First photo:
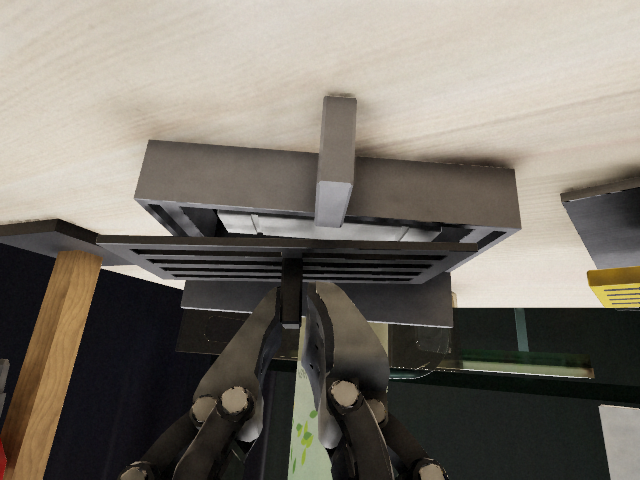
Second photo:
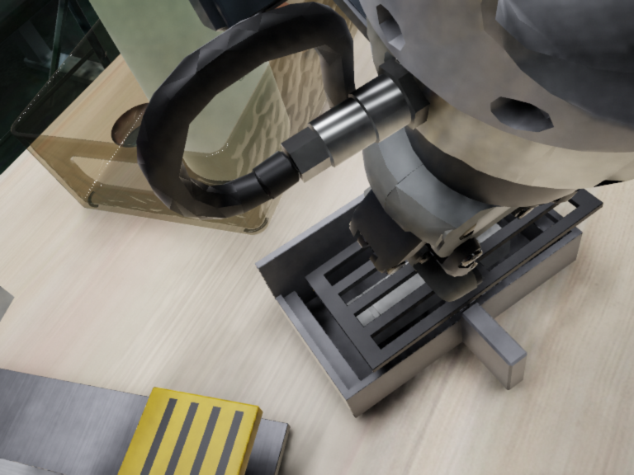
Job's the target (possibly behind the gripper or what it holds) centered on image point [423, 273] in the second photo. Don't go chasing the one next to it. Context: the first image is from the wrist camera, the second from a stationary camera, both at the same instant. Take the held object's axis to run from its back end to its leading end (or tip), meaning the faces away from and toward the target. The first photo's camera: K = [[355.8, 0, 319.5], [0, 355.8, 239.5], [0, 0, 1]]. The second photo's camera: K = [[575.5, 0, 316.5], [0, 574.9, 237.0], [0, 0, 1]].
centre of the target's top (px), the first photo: [328, 232]
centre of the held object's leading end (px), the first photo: [293, 260]
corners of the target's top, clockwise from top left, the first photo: [257, 217], [402, 229], [390, 245], [263, 235]
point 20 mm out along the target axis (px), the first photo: [325, 276]
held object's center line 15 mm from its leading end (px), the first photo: [292, 295]
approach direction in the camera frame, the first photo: [0.07, -0.94, 0.32]
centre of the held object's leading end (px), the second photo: [447, 245]
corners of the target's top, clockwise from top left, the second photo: [360, 291], [456, 227], [486, 254], [387, 323]
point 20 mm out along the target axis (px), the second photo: [419, 251]
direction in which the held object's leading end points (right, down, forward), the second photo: [0.28, 0.55, 0.79]
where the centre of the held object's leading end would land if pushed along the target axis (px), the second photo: [449, 261]
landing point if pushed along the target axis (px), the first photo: [296, 228]
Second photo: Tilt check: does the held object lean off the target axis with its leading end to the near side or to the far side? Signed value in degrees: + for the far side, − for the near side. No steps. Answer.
1.1
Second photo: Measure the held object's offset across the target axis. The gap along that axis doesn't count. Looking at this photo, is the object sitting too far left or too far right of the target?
It's sitting too far right.
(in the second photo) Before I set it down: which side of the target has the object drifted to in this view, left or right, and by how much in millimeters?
Right, 13.5 millimeters
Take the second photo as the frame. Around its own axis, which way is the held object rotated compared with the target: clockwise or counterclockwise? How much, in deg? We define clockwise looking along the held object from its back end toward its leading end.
0.8 degrees clockwise
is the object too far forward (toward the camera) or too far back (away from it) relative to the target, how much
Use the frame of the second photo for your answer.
too far back, 5.4 mm
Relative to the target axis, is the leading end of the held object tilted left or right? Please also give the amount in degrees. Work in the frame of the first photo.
3.6 degrees left
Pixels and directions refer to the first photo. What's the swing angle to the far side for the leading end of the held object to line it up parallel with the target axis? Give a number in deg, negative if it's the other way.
1.0
